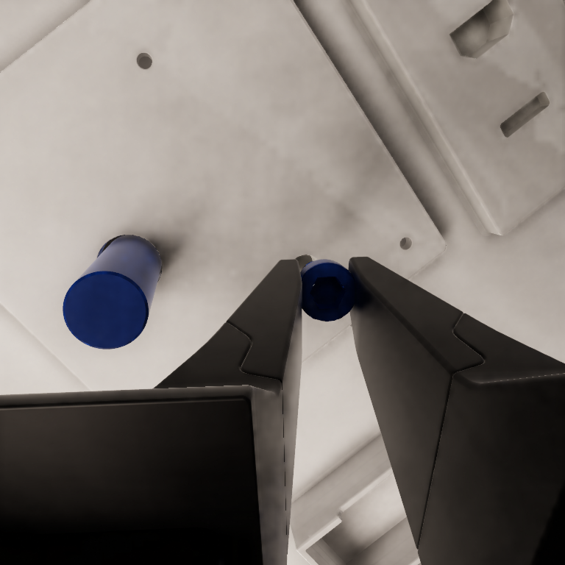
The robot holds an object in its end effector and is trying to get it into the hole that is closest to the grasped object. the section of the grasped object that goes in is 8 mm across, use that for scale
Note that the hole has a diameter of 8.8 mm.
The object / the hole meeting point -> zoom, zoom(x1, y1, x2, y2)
zoom(260, 210, 380, 330)
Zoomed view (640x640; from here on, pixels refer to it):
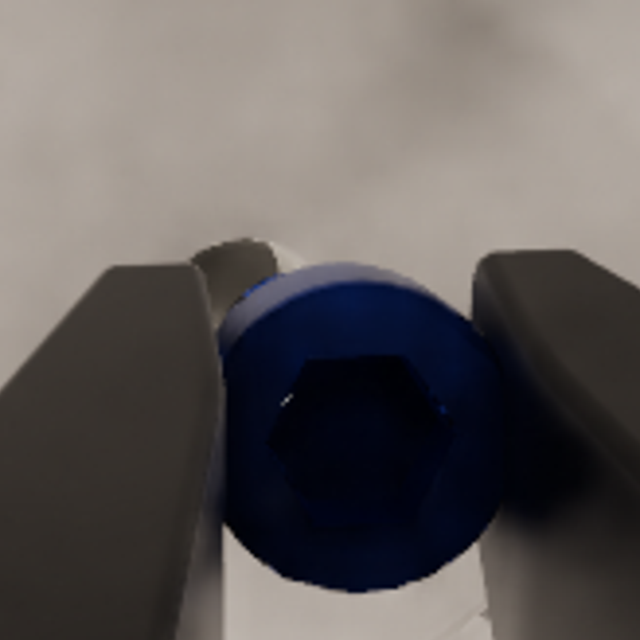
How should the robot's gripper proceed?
Swing the object's rear end 9 deg right and 6 deg down in the image, pivoting on its leading end. Shift the object 1 mm right and 2 mm down in the image. Then slide it straight in.
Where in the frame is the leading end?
(296, 351)
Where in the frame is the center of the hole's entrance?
(241, 319)
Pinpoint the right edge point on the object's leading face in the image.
(377, 349)
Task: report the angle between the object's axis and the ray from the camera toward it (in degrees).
9
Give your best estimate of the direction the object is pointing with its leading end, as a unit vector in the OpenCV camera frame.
[-0.02, -0.14, 0.99]
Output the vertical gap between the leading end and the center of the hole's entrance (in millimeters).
14
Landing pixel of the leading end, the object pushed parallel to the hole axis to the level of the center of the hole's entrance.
(232, 291)
